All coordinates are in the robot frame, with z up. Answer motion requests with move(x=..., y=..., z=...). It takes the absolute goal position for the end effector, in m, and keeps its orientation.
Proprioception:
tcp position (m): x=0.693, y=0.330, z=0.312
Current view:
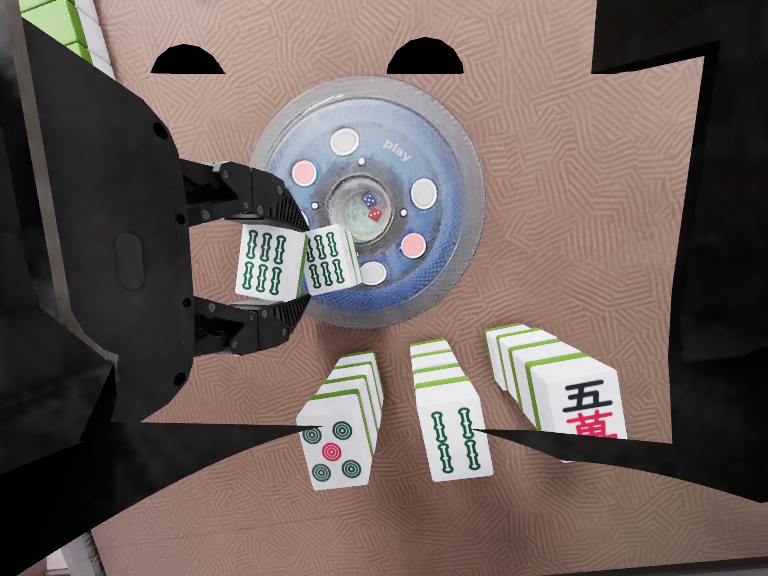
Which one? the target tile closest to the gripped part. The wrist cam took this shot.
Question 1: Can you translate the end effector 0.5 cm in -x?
move(x=0.688, y=0.330, z=0.312)
